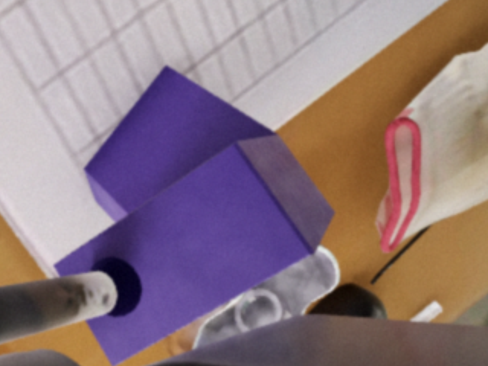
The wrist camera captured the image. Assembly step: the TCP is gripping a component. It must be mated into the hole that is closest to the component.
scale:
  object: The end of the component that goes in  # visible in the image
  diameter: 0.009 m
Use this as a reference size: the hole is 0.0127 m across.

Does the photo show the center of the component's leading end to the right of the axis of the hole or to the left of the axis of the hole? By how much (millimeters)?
left, 2.3 mm
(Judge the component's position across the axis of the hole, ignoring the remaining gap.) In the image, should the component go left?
No
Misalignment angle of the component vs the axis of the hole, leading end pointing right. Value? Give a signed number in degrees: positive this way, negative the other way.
4
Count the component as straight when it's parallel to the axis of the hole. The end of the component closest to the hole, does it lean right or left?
It leans right.
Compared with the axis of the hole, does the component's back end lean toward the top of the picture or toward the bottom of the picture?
up
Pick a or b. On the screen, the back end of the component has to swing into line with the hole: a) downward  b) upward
a
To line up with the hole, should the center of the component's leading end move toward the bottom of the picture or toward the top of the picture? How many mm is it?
up, 0.8 mm
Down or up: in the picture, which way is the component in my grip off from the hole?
down
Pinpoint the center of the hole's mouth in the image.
(113, 286)
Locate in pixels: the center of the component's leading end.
(98, 292)
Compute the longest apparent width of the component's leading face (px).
44 px
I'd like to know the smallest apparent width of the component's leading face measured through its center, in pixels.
37 px
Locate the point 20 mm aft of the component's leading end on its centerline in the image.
(49, 303)
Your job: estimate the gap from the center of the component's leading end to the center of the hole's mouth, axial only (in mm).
2.9 mm
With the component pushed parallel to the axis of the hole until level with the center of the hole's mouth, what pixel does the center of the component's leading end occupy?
(103, 289)
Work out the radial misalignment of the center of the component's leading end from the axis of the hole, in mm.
2.4 mm
